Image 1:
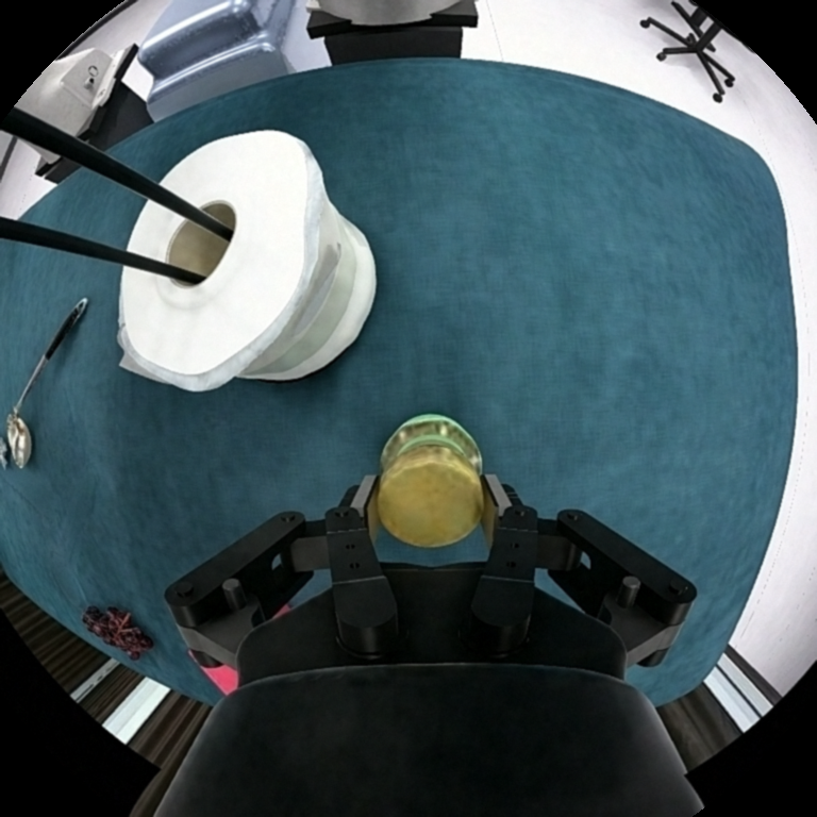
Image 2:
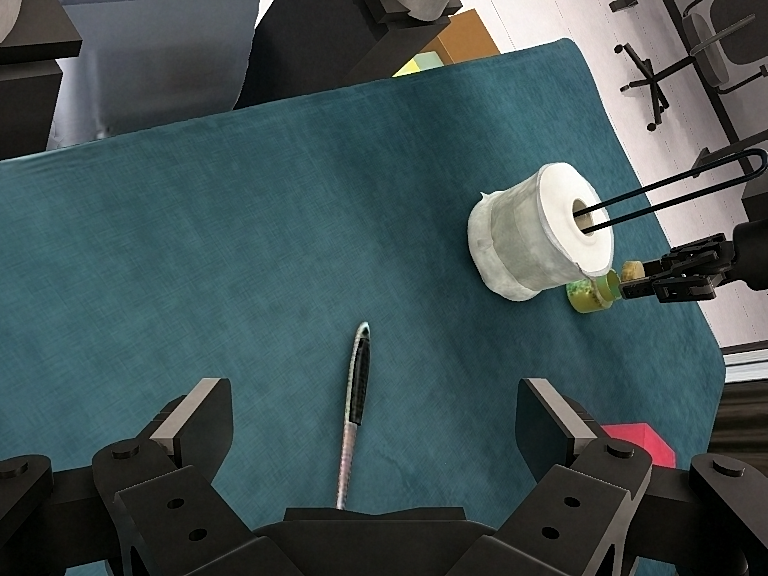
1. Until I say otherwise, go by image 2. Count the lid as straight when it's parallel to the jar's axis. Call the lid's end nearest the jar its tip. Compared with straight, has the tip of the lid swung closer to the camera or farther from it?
closer
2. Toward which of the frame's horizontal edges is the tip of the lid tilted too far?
Toward the top edge
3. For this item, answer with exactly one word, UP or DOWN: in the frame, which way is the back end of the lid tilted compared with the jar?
DOWN
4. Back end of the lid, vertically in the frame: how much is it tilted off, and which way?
14.2°, down
